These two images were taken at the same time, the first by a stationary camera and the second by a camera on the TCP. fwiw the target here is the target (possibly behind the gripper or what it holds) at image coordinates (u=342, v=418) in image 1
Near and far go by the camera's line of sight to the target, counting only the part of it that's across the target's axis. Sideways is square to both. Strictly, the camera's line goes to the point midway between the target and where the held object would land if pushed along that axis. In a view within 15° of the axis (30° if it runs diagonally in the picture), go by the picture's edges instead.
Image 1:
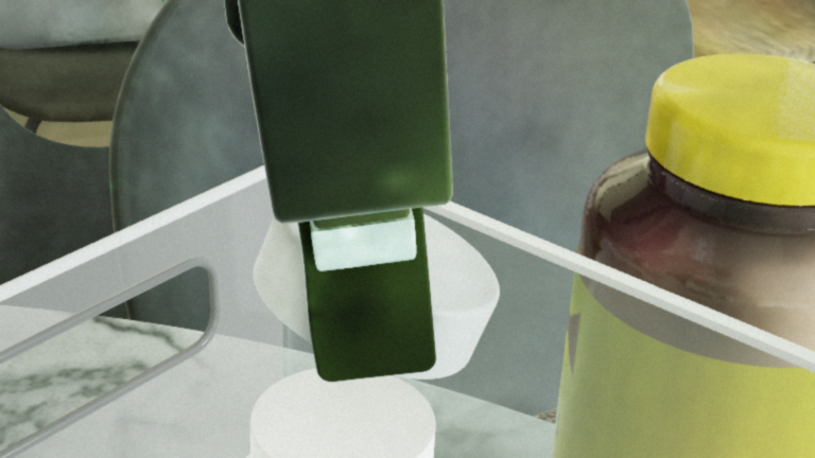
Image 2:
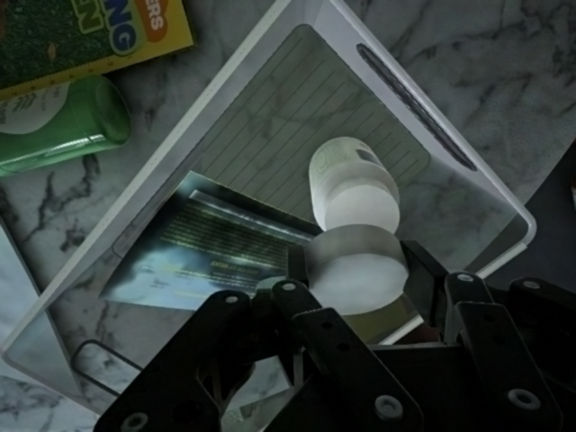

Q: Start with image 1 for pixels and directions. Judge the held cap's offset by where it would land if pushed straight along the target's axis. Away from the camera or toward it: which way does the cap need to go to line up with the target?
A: away
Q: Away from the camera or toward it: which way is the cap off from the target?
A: toward
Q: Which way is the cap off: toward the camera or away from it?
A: Toward the camera, 11.4 mm.
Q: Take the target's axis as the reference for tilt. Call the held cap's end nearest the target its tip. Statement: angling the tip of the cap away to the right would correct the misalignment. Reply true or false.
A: true
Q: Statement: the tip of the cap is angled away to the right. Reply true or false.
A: false
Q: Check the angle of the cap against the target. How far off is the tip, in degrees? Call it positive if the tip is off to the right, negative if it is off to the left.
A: -20°
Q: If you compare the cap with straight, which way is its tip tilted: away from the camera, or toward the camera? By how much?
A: Toward the camera, 4 degrees
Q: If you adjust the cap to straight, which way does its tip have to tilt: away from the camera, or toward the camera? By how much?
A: Away from the camera, 4 degrees
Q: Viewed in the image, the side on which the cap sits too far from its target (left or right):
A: Right
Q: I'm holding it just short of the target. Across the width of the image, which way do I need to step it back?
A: To the left.
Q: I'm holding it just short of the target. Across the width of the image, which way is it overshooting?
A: To the right.
